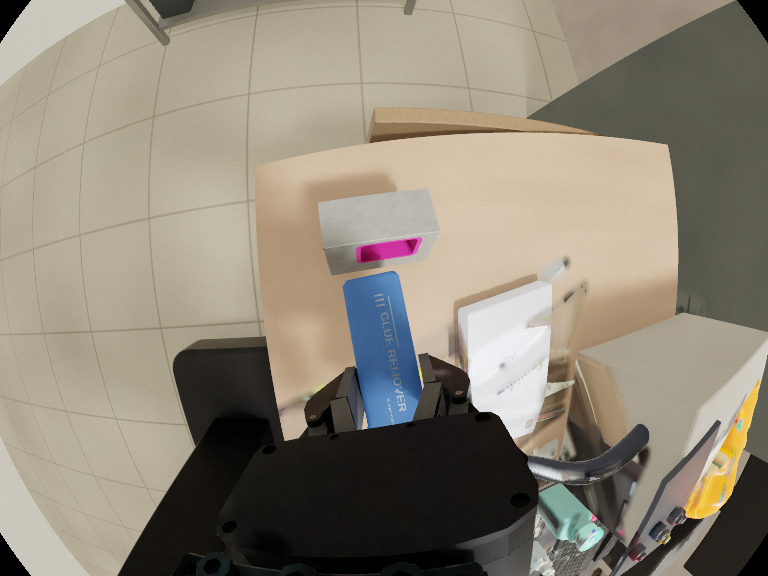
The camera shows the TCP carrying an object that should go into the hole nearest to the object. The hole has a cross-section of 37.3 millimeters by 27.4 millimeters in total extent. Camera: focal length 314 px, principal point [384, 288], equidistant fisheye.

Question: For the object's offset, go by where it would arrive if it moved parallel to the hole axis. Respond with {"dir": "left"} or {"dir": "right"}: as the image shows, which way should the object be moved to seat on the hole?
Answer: {"dir": "right"}
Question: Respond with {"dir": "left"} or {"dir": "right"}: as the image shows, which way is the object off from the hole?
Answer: {"dir": "left"}
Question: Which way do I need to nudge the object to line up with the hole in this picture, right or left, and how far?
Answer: Right, 14.3 mm
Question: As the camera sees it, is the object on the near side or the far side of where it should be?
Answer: the near side
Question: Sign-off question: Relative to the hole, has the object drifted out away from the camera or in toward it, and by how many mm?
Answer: In toward the camera, 5.3 mm
